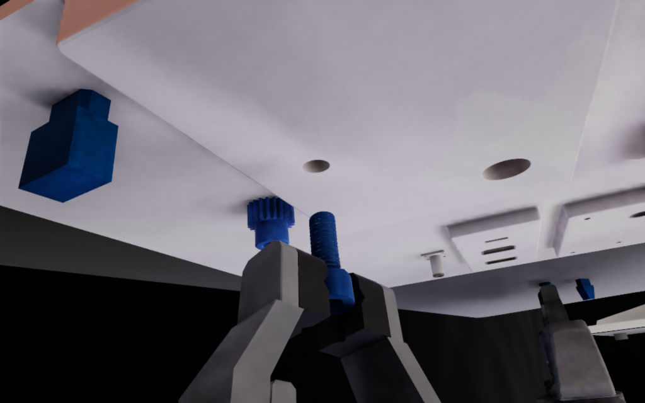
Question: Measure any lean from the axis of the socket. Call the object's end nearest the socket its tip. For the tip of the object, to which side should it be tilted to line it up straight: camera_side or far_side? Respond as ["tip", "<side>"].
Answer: ["tip", "camera_side"]
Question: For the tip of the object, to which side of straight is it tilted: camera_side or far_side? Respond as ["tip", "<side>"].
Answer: ["tip", "far_side"]
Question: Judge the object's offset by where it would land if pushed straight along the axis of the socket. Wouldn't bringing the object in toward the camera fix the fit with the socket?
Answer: No
